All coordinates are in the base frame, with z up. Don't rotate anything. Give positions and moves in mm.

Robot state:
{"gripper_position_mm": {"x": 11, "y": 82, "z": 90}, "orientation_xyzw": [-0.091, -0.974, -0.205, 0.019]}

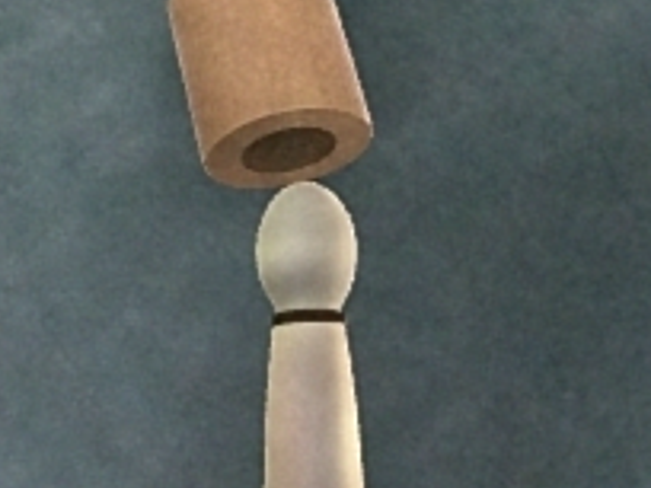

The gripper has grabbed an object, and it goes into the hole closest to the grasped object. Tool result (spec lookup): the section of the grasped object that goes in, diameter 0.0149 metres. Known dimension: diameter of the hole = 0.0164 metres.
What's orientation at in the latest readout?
[-0.091, -0.974, -0.205, 0.019]
